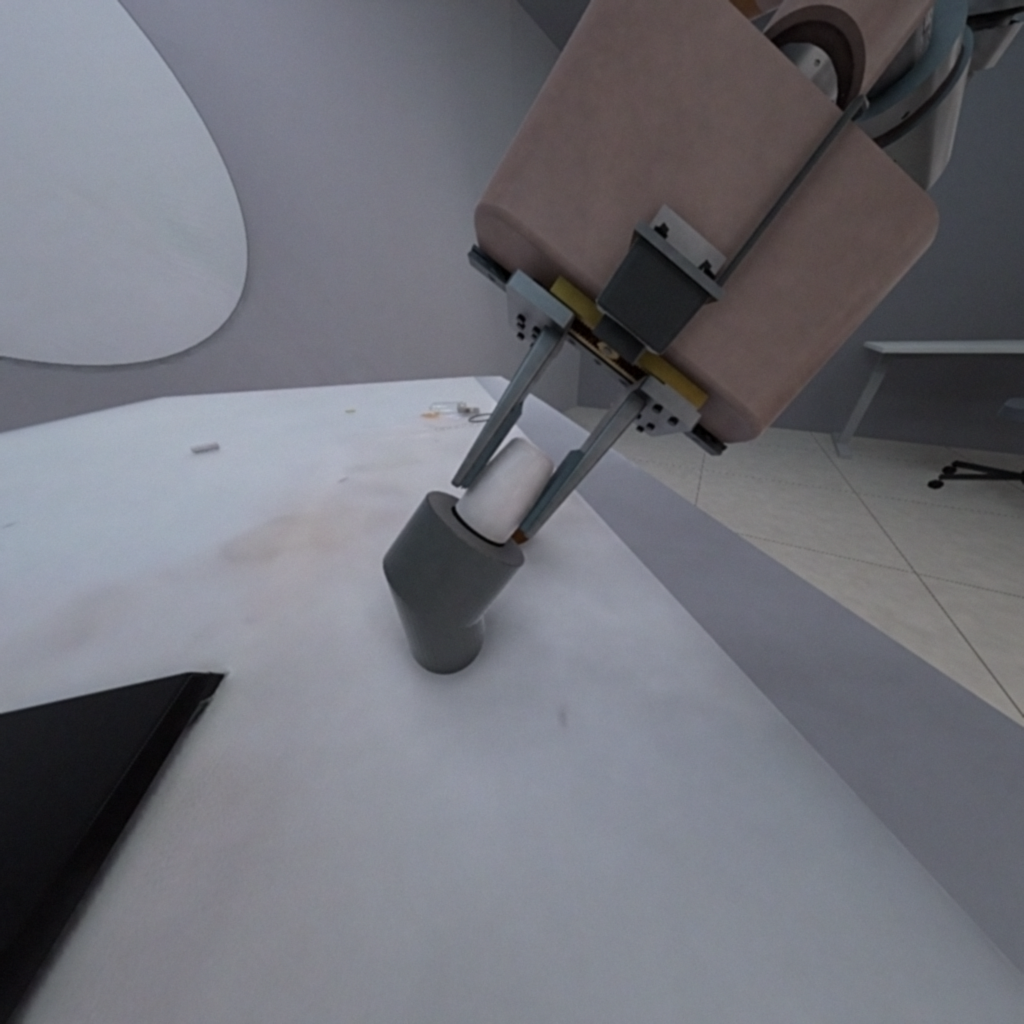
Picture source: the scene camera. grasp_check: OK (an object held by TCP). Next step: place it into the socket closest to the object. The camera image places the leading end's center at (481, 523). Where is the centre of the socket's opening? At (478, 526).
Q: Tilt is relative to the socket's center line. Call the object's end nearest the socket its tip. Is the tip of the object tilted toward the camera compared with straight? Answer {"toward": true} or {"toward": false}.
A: {"toward": false}
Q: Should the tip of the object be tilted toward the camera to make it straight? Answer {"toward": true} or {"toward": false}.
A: {"toward": true}
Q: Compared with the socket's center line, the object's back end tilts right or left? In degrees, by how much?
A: Right, 0.7°
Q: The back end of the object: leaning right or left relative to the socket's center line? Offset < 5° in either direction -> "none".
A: none
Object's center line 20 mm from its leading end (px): (506, 490)
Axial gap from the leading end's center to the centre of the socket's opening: 1.2 mm
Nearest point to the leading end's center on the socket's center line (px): (480, 524)
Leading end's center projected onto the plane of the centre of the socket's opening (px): (479, 525)
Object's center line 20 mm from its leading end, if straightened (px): (505, 490)
